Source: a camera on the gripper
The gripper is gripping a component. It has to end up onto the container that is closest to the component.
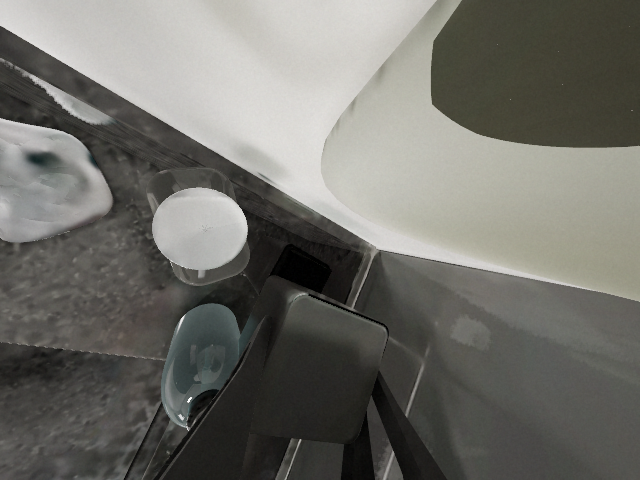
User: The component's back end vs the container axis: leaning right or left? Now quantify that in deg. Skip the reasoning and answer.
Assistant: 6 deg left
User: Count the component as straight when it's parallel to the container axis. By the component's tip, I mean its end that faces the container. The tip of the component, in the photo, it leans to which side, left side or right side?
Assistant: right
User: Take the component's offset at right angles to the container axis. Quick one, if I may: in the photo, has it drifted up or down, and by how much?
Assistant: Down, 21.7 mm
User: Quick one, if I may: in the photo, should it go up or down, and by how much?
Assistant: Up, 21.7 mm
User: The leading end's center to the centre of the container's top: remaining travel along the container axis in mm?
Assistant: 30.5 mm
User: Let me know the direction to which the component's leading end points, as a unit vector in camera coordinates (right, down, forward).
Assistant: [-0.40, 0.06, 0.92]
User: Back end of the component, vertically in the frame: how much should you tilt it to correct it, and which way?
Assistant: 9°, down
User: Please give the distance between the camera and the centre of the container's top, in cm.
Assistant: 22.6 cm
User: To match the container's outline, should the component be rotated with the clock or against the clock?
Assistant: with
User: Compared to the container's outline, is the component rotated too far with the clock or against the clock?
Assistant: against
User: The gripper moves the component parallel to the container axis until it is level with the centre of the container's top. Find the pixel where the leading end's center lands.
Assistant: (277, 307)
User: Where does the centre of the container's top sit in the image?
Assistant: (301, 283)
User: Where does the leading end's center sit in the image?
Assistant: (287, 320)
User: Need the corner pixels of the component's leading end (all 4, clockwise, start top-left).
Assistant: (269, 272), (331, 298), (305, 365), (234, 347)
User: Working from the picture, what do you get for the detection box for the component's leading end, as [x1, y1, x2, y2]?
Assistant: [234, 272, 331, 365]
